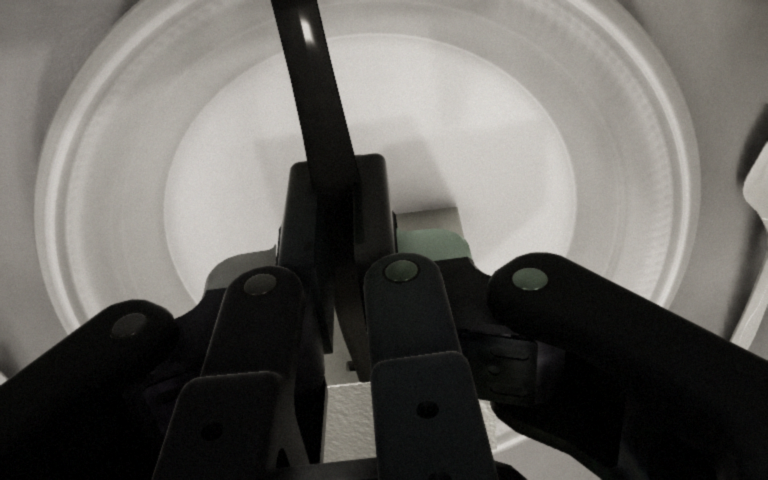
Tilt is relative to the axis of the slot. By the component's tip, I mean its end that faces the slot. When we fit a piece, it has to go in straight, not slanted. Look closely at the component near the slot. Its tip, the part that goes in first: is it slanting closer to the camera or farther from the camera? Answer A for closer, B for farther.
B
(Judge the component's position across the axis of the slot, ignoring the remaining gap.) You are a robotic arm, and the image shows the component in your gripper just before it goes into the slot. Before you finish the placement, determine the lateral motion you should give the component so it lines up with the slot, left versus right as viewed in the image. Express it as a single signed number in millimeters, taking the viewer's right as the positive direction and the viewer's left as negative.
-1.1 mm
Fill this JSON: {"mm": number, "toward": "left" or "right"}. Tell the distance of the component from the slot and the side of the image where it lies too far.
{"mm": 1.1, "toward": "right"}
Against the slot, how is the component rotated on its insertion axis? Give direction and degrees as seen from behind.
Anticlockwise 7°
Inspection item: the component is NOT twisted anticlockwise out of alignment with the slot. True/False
False
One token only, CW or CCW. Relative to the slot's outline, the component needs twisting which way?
CW
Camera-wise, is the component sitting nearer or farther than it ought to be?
nearer
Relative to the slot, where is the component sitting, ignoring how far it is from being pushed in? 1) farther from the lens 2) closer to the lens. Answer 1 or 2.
2
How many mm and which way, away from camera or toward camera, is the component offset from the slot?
8.2 mm toward the camera.
